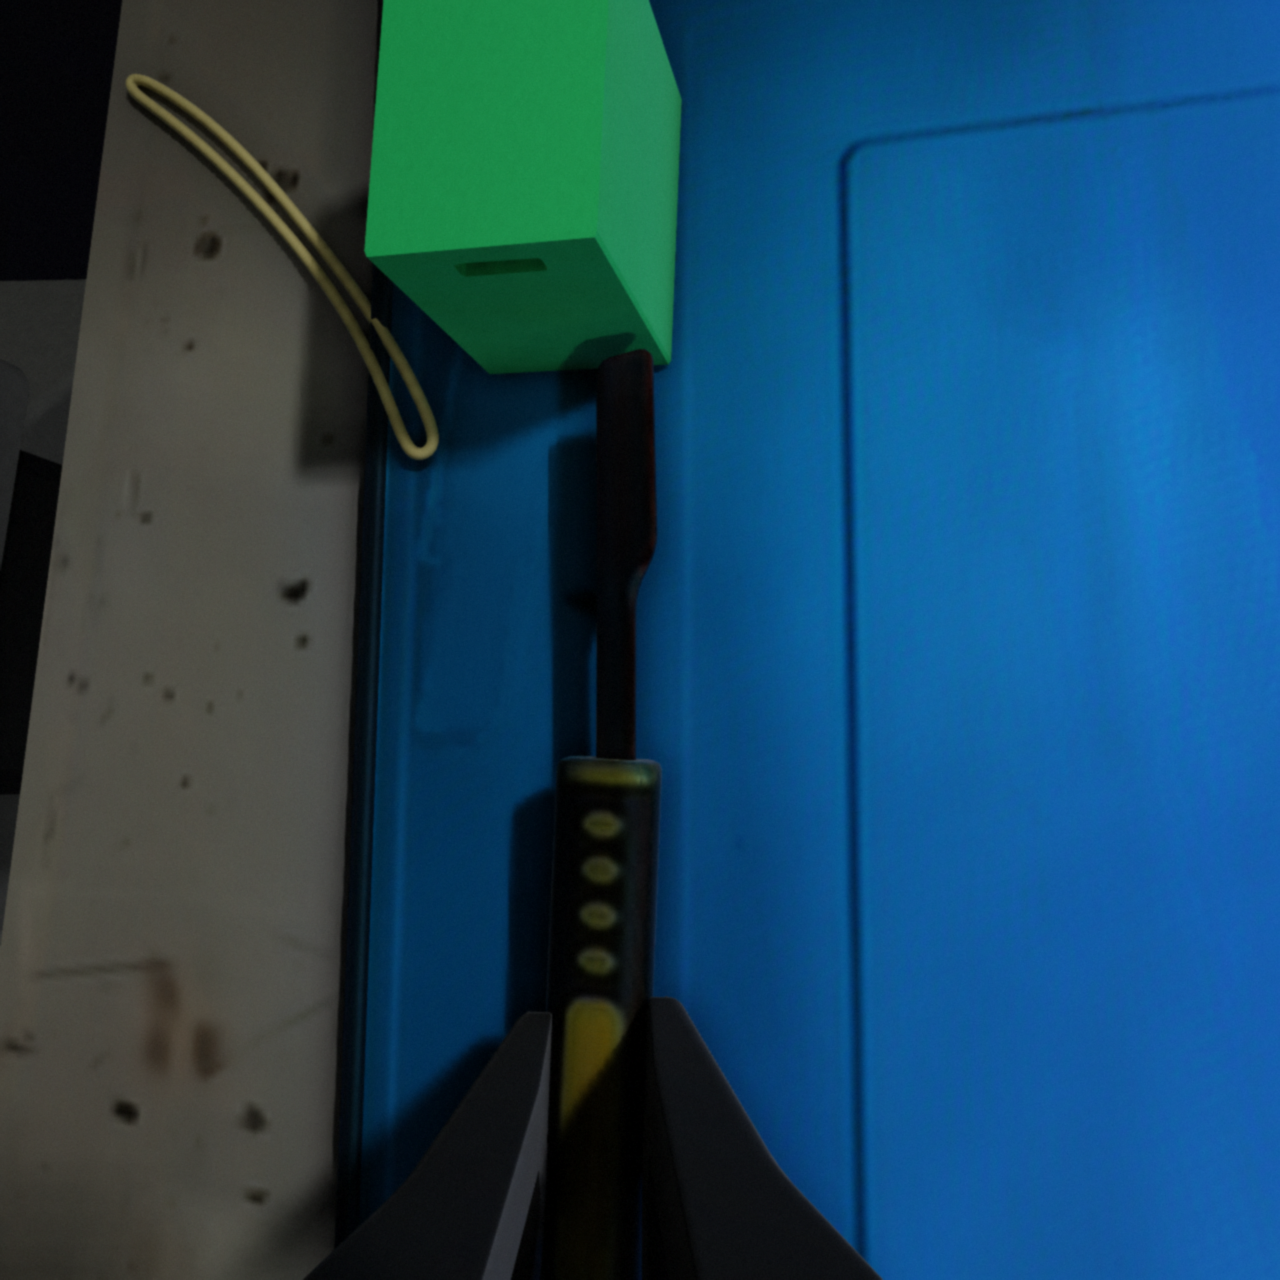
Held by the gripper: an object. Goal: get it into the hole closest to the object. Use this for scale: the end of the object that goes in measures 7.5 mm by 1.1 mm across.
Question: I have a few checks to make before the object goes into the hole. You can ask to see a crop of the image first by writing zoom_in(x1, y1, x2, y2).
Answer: zoom_in(410, 170, 910, 670)
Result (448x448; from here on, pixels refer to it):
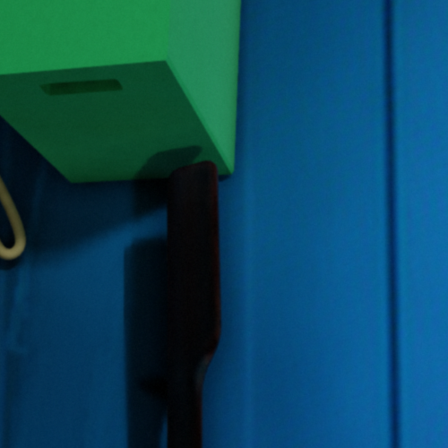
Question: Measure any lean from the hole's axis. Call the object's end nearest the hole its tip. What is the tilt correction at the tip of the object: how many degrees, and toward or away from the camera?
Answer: 3° away from the camera
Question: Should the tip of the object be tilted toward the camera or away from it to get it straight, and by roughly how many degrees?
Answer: Away from the camera, 3°
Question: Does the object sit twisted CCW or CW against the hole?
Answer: It sits twisted 3° CCW.
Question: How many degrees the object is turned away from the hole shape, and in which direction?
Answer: 3° counterclockwise
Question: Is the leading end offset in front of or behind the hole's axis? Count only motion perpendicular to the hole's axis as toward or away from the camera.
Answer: Behind
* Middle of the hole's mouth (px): (81, 87)
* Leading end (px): (194, 162)
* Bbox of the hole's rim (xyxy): [39, 79, 122, 95]
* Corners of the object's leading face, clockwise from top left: (169, 162), (216, 159), (219, 161), (172, 165)
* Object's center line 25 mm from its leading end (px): (186, 366)
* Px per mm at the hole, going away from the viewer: 4.2
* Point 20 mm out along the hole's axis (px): (70, 263)
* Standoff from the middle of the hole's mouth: 4 mm
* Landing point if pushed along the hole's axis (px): (195, 134)
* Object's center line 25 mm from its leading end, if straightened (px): (185, 364)
